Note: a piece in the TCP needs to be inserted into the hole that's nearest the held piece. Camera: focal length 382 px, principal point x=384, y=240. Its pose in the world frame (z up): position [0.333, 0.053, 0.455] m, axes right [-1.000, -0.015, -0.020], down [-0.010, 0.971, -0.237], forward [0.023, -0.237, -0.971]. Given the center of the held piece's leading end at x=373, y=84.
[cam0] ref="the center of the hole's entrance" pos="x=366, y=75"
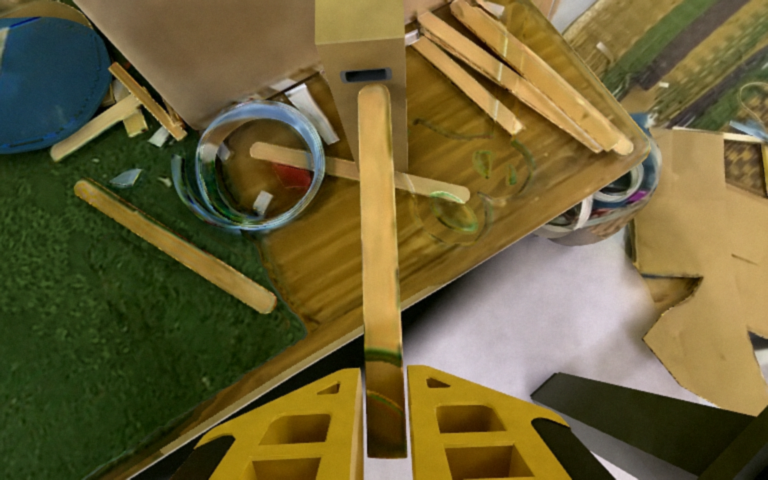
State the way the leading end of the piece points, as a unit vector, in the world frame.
[0.05, -1.00, 0.01]
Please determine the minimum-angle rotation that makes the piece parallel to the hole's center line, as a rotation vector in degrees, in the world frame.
[0, 0, 0]
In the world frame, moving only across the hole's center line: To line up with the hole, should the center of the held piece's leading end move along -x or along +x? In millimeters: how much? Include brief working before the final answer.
Move right ≈ -2.1 mm, along [-1.00, -0.05, -0.04]
Move farther from the camera ≈ 0.5 mm, along [0.04, 0.00, -1.00]
x: -2.1 × -1.0 + 0.5 × 0.04 = 2.1 mm
Answer: +x, 2.1 mm
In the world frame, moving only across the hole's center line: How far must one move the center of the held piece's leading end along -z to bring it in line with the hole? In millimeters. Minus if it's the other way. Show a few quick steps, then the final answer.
Move right ≈ -2.1 mm, along [-1.00, -0.05, -0.04]
Move farther from the camera ≈ 0.5 mm, along [0.04, 0.00, -1.00]
z: -2.1 × -0.04 + 0.5 × -1.0 = -0.4 mm
Answer: 0.4
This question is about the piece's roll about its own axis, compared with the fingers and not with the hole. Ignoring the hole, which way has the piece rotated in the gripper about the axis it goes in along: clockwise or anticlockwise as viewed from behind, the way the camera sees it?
anticlockwise
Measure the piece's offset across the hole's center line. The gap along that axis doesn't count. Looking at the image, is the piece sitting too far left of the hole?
No
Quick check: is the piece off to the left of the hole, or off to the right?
It's off to the right.
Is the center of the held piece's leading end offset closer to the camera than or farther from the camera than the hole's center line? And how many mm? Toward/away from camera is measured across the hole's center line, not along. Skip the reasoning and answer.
Closer, 0.5 mm
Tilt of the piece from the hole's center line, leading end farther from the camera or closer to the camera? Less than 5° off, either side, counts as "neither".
neither
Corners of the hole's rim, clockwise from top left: x=344, y=72, x=386, y=68, x=387, y=79, x=346, y=82
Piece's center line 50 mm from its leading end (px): x=379, y=246
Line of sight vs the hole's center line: 53°
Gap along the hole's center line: 3.5 mm
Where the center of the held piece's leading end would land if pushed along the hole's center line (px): x=373, y=74
